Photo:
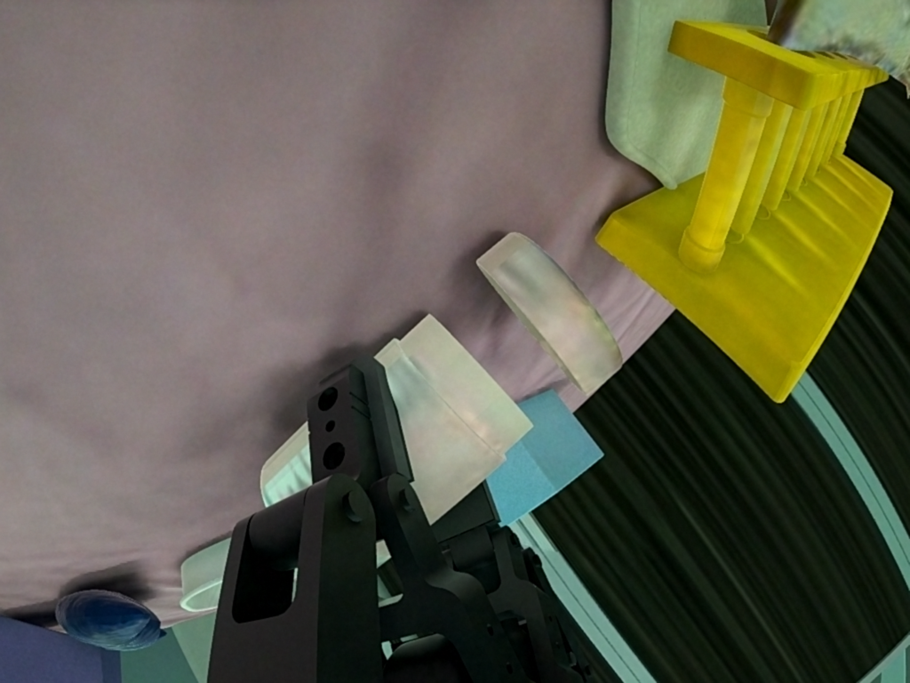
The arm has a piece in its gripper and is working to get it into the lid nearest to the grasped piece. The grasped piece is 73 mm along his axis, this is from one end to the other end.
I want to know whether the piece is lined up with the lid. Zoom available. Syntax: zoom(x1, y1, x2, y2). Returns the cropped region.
zoom(340, 230, 640, 530)
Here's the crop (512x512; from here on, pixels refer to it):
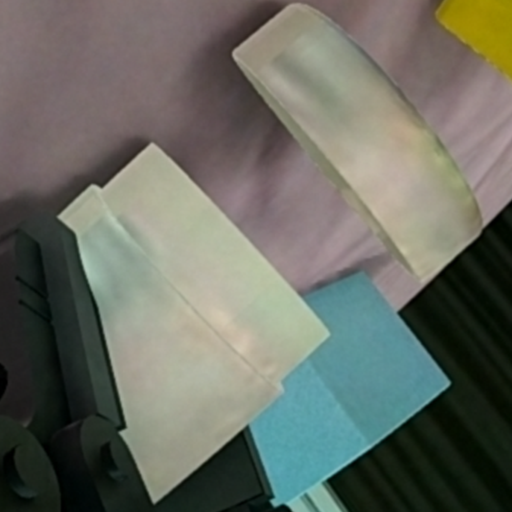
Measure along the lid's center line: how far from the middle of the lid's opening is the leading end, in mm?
19 mm
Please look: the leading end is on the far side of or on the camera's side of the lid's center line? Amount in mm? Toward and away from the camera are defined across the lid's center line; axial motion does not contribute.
Hard to tell from this view: probably between 11 mm to the camera's side and 14 mm to the far side. I'd look again from closer, or from another side.
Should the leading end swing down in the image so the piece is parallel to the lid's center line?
yes
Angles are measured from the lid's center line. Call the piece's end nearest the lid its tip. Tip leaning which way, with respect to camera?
Away from the camera.
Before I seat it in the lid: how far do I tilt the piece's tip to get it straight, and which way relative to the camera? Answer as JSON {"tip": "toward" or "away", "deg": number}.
{"tip": "toward", "deg": 8.2}
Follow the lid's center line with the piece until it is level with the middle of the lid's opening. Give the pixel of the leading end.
(325,169)
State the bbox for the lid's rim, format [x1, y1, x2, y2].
[236, 60, 414, 277]
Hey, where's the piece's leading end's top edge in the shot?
(152,144)
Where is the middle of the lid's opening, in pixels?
(326,168)
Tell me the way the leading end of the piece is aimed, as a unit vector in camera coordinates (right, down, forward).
[0.73, -0.68, 0.03]
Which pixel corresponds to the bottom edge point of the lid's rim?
(413,276)
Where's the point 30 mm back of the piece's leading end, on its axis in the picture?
(118,351)
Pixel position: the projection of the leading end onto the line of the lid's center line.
(237,241)
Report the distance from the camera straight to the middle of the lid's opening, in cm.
12.0 cm
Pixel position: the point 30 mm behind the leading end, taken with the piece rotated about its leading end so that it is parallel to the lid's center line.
(115,339)
